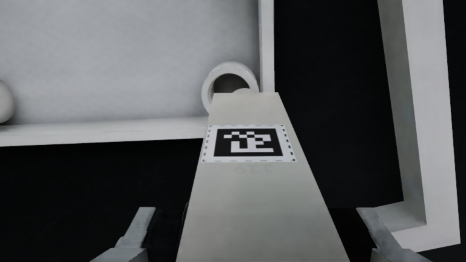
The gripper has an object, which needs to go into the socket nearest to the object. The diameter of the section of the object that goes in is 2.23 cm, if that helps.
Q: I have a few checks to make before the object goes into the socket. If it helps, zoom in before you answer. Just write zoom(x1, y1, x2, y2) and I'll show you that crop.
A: zoom(190, 60, 330, 200)
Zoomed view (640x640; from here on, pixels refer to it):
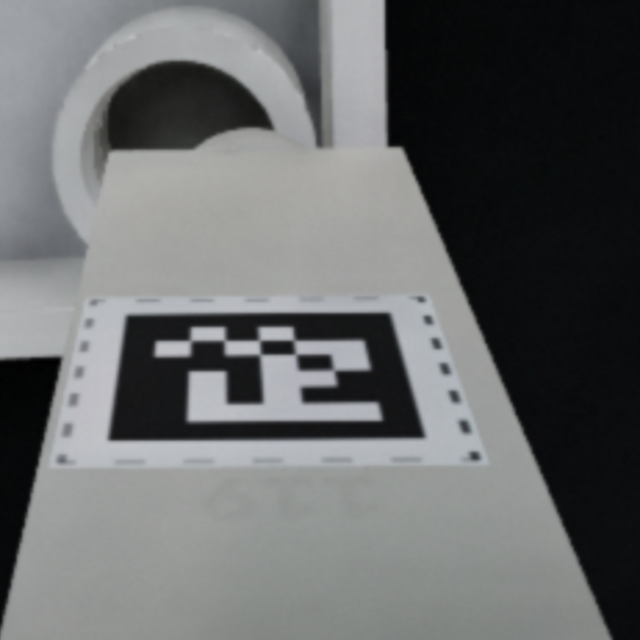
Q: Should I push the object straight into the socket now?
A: No. Swing the object's tail end 6° toward the top of the picture, pivoting on its leading end. Move the object 9 mm to the left and 5 mm toward the top of the picture. Then slide it straight in.
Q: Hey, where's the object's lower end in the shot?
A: (249, 205)
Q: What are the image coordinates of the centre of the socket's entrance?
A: (180, 160)
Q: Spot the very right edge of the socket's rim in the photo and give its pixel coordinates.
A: (279, 160)
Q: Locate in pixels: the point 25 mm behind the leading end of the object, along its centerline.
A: (255, 282)
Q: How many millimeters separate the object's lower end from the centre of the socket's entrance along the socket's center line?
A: Hard to tell when looking along the axis: probably 0 to 14 mm. A look from the side would help.
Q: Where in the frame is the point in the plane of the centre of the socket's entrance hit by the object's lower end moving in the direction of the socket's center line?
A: (249, 201)
